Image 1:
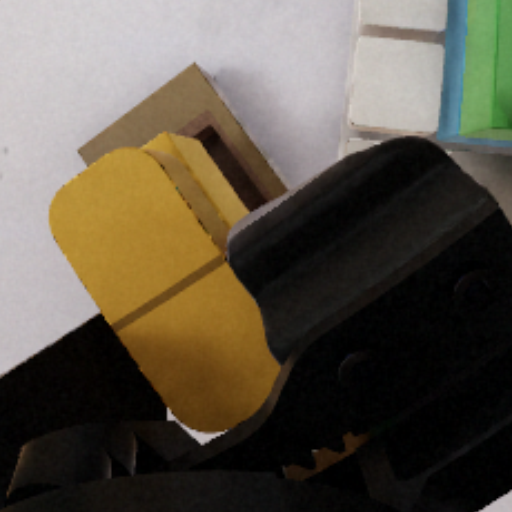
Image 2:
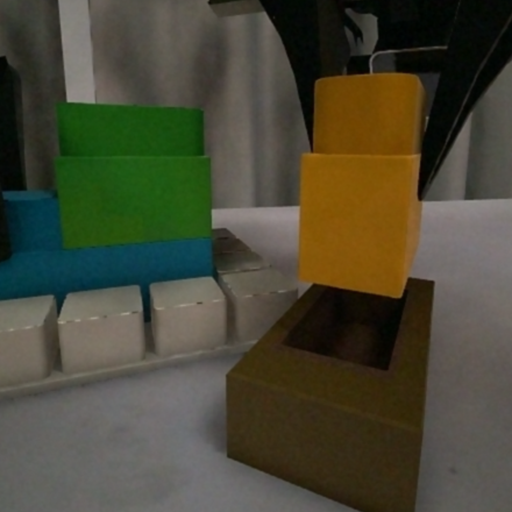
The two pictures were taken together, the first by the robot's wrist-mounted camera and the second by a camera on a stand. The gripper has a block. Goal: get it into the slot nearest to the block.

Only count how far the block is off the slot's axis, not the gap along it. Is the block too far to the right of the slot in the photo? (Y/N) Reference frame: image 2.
Y

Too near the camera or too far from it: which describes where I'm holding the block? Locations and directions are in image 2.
Too far from it.

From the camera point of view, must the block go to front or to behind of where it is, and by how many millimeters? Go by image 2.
To front, 2.6 mm
